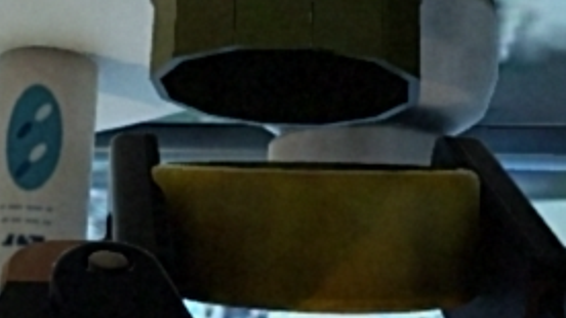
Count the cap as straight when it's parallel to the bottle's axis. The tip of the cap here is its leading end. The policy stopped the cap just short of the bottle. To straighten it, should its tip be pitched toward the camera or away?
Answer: Its tip should be pitched away from the camera.

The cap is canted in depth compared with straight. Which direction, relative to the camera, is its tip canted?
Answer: Toward the camera

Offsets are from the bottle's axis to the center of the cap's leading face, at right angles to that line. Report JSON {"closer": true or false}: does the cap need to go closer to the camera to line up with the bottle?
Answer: {"closer": false}

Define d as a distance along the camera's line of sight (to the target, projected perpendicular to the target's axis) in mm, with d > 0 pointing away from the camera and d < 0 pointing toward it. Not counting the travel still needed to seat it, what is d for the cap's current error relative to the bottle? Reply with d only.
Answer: -1.7

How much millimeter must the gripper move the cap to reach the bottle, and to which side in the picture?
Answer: 3.5 mm to the left
